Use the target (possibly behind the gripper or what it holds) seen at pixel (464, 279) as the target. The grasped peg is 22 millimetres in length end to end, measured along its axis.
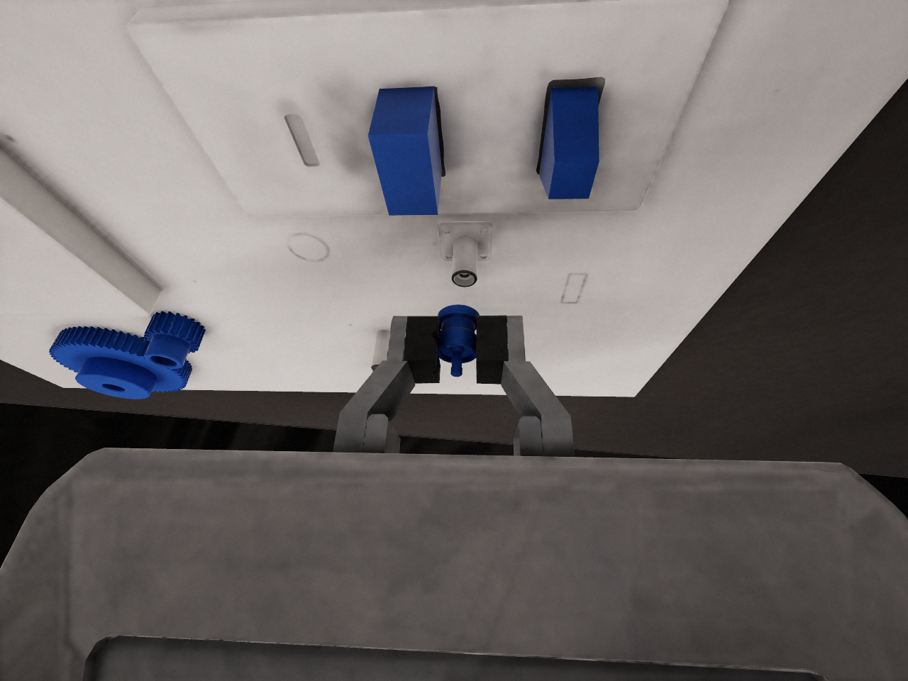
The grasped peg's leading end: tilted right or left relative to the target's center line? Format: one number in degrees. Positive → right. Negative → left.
0
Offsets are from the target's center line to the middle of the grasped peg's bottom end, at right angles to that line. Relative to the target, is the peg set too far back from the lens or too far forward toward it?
Too far back from the lens, 11.7 mm.
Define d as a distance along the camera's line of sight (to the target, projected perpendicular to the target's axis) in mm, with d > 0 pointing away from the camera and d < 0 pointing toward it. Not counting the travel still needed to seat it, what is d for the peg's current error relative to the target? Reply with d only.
11.7
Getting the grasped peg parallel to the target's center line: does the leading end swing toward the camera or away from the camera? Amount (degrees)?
0°
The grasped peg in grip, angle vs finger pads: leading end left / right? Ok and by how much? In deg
0°
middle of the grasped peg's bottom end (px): (458, 315)
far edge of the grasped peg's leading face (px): (458, 327)
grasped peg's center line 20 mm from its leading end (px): (456, 368)
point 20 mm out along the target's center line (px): (462, 332)
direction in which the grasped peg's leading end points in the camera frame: [0.03, -0.87, 0.50]
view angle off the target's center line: 52°
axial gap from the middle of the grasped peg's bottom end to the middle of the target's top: 6.5 mm
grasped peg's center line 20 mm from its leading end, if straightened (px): (456, 368)
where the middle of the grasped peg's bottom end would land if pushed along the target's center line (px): (459, 300)
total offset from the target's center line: 11.8 mm
